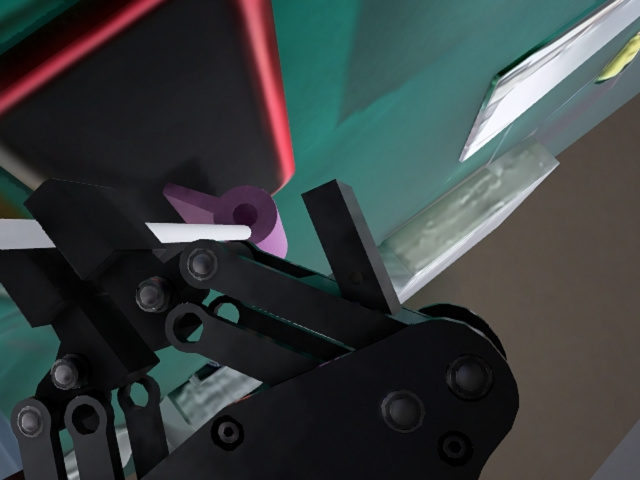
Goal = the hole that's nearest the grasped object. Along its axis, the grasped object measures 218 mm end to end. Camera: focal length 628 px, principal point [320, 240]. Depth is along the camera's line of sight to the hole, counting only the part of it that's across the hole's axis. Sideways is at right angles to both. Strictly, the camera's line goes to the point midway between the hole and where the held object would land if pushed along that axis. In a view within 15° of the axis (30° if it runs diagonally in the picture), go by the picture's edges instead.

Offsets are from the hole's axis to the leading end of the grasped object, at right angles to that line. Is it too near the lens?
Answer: Yes
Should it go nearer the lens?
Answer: No
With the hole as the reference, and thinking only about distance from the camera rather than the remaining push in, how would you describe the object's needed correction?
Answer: Further from the camera
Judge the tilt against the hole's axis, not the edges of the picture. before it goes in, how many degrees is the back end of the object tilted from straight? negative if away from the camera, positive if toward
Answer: +9.8°
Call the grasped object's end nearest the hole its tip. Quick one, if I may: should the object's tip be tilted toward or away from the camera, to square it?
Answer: Toward
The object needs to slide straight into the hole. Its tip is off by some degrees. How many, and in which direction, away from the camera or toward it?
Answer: 9.8 degrees, away from the camera.
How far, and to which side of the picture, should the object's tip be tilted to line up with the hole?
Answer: 16.2° to the left
